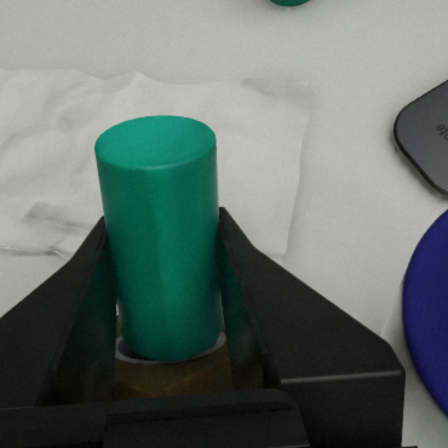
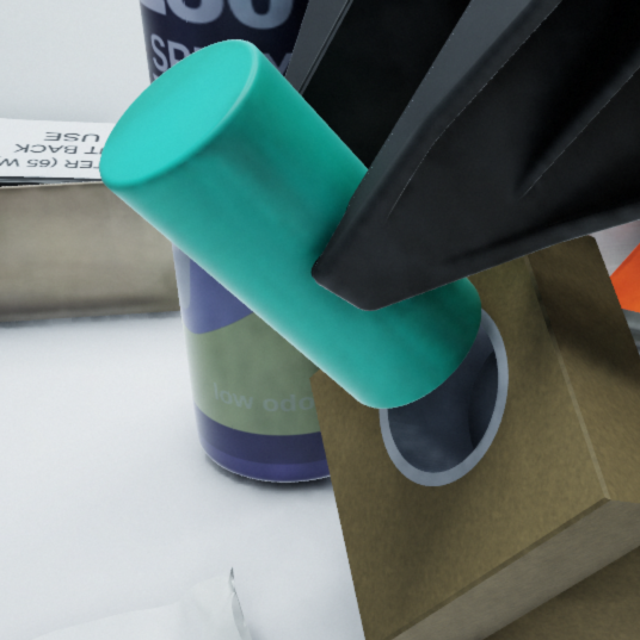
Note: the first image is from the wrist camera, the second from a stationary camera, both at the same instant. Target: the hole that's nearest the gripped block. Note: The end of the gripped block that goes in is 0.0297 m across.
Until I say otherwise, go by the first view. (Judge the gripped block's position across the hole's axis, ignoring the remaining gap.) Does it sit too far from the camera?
No.
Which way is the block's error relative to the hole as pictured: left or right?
Right
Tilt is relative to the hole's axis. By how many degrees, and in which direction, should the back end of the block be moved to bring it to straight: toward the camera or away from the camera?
24°, away from the camera
